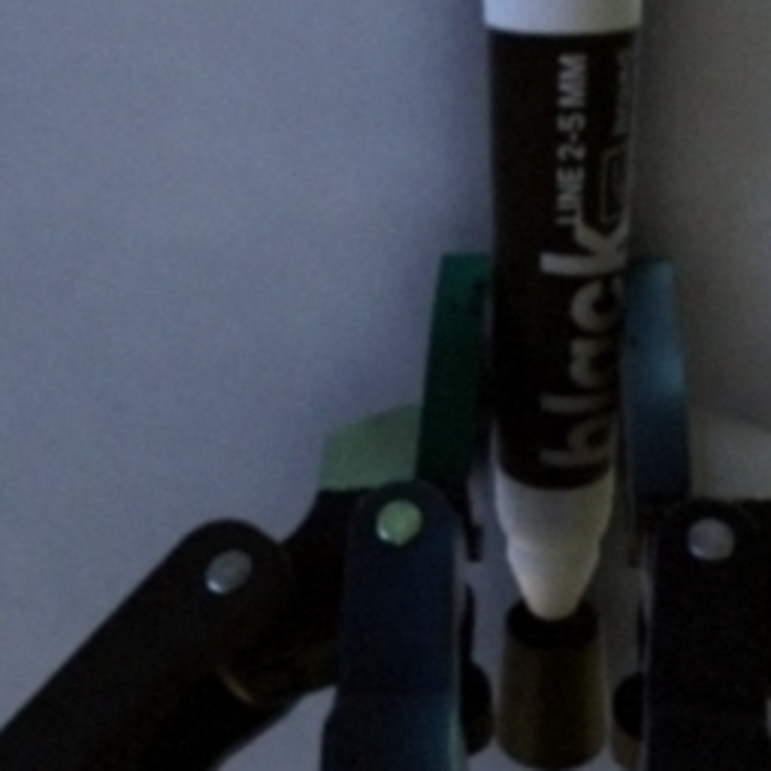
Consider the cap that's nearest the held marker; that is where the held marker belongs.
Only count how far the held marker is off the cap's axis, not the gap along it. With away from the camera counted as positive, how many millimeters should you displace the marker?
-2 mm
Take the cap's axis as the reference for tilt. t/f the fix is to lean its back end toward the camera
false
